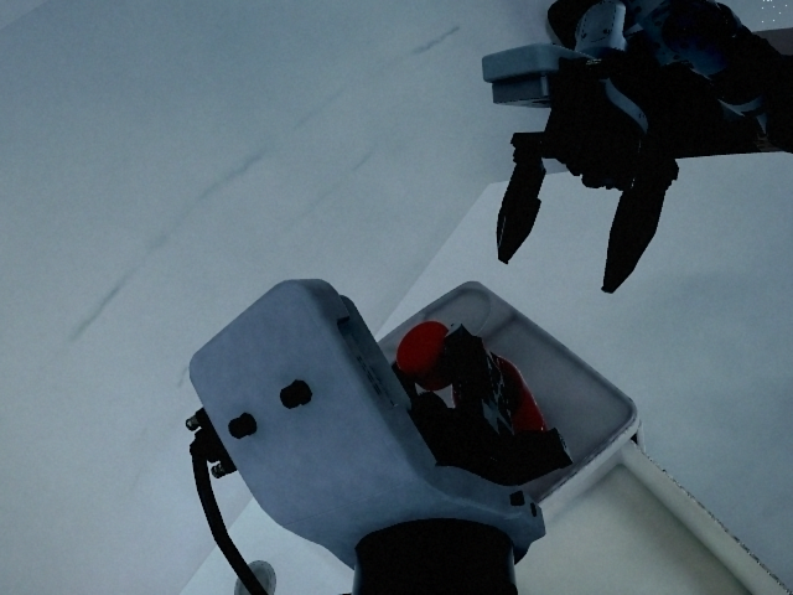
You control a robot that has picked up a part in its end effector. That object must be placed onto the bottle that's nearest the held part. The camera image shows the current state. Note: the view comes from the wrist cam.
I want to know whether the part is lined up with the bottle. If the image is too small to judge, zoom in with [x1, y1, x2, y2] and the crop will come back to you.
[340, 300, 490, 450]
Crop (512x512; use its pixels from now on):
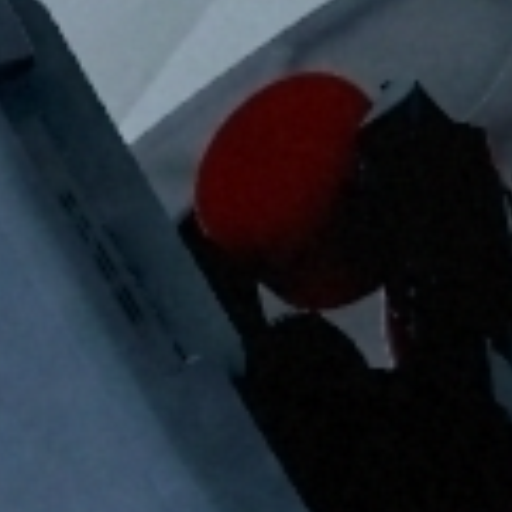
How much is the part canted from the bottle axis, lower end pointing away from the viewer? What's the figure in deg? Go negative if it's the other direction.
+2.4
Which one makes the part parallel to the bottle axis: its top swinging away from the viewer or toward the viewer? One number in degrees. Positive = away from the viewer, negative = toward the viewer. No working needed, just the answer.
+2.4
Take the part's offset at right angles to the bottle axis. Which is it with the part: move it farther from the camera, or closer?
Move it farther from the camera, 3.8 mm.
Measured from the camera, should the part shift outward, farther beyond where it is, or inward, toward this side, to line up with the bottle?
Outward
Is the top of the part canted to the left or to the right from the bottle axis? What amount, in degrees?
7.4° left
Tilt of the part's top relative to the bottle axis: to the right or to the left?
Left
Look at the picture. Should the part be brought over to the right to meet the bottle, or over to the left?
right
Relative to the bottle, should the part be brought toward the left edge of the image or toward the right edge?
It should be brought toward the right edge.
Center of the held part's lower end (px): (347, 223)
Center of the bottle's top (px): (420, 176)
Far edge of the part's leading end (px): (311, 167)
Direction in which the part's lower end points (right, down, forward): [0.60, 0.61, 0.52]
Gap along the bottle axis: 4.1 mm
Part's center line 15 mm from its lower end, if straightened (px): (301, 159)
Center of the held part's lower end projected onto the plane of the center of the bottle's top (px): (359, 239)
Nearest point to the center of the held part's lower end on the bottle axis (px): (409, 160)
